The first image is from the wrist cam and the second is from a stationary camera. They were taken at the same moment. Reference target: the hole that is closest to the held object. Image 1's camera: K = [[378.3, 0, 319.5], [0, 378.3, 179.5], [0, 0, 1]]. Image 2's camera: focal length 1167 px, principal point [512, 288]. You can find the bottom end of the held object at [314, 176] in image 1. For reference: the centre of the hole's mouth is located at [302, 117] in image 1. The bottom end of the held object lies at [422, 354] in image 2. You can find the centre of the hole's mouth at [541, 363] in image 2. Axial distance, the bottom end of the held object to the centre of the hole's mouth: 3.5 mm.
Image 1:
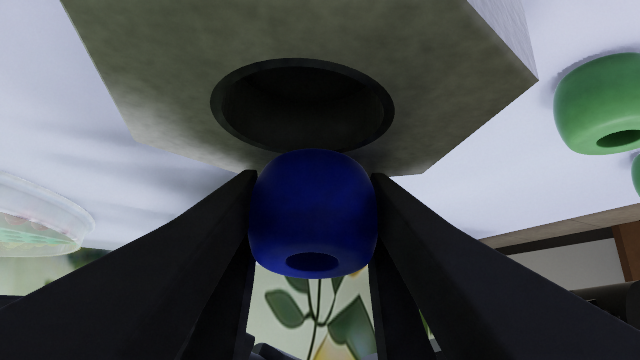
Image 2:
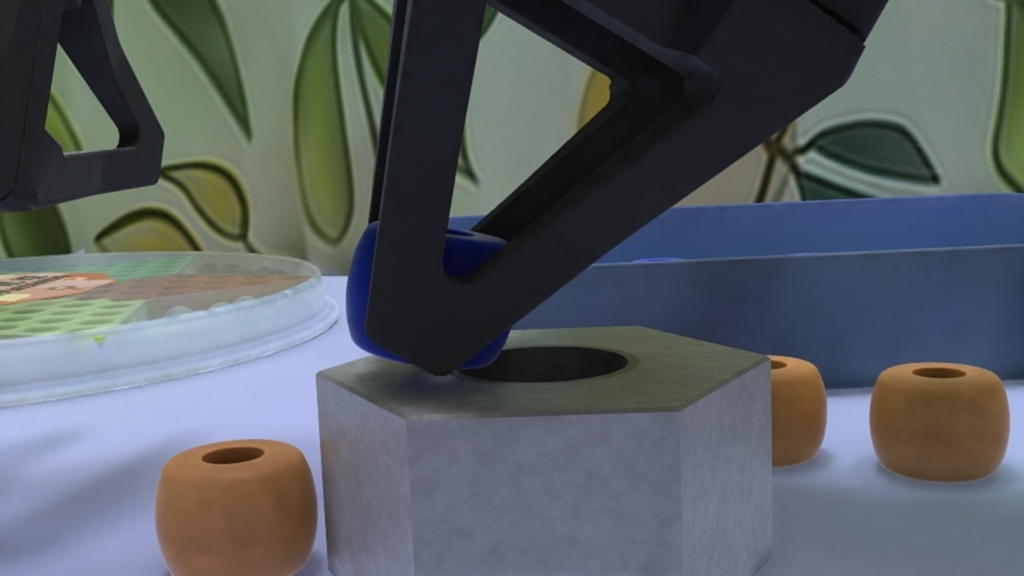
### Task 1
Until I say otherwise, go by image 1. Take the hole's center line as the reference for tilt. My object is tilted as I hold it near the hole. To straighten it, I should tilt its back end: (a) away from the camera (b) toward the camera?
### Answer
a

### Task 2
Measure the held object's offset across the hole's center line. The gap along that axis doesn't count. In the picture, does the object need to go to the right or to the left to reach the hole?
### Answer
It needs to go to the left.

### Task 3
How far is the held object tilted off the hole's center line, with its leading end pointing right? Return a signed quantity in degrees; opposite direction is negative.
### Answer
0

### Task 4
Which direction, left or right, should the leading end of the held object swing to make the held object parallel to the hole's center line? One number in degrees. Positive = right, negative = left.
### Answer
0

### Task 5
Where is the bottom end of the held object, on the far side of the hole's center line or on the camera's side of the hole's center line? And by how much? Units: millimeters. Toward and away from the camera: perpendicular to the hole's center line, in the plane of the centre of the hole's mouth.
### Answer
20.7 mm to the far side

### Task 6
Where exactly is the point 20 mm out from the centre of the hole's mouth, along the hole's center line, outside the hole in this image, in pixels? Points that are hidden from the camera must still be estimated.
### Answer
[297, 221]

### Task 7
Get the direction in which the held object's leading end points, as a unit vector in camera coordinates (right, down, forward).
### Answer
[0.01, -0.84, 0.54]

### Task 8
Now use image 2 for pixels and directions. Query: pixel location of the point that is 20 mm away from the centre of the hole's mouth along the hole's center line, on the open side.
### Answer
[537, 248]

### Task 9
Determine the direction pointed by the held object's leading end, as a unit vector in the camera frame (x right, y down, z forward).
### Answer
[-0.16, 0.98, 0.12]

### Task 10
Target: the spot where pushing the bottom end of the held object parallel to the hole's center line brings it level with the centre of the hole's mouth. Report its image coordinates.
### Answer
[423, 375]

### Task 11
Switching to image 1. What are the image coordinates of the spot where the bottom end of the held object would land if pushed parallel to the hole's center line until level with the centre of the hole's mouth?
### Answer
[314, 162]

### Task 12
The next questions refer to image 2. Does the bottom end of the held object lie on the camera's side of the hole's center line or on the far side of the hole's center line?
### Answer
camera's side

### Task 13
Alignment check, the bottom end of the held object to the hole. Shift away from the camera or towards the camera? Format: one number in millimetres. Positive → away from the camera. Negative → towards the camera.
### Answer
+5.2
